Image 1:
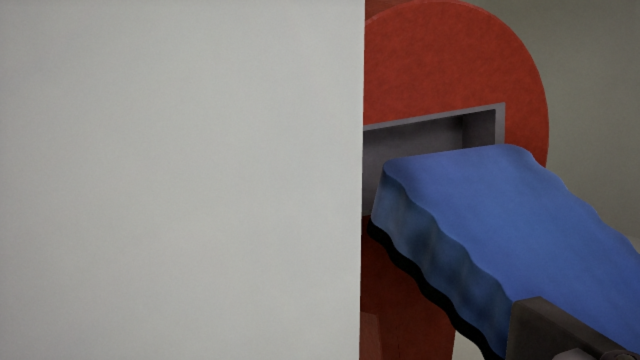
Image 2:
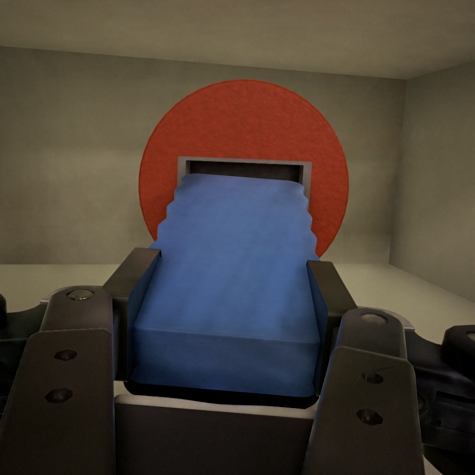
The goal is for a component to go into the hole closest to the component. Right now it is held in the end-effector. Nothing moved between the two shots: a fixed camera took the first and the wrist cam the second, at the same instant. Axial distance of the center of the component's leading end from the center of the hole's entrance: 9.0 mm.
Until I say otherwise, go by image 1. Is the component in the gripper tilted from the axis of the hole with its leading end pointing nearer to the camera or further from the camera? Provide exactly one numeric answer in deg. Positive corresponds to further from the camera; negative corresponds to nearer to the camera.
-7
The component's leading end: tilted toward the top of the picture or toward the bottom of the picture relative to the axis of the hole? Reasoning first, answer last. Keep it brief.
Leading end at (437, 181)
50 mm back along its center line: (533, 275)
If it were straight, that would be at (542, 225)
The difference has a component of 50.2 px toward the bottom of the picture
At about 3.63 px/mm, that's 50.2 / 3.63 = 13.8 mm
Its tail end leans asin(13.8 / 50) = 16° that way, so its leading end points toward the top of the picture
Answer: up
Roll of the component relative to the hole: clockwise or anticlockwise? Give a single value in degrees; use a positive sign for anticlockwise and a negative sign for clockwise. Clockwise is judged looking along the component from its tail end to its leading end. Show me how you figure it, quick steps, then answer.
Across its leading end, its midline runs from (429, 212) to (445, 149)
Matched to the hole, that would run from (430, 212) to (444, 149)
So it's rolled about 2° clockwise
Answer: -2
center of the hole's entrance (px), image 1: (421, 160)
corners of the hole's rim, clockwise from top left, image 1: (345, 133), (495, 108), (493, 185), (345, 214)
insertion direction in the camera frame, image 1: [-0.53, -0.24, 0.81]
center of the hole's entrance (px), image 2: (243, 189)
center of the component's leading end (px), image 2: (240, 199)
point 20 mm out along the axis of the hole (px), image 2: (242, 192)
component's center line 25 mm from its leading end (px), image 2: (238, 224)
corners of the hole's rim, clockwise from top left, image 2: (185, 160), (303, 165), (300, 218), (183, 212)
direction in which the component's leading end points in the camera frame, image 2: [0.05, -0.46, 0.89]
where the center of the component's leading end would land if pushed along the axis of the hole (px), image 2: (241, 198)
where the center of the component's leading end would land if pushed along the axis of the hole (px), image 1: (419, 174)
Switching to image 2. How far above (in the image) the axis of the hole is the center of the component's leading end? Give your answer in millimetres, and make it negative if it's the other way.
-4.1
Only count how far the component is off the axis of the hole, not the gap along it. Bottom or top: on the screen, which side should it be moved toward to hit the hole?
top
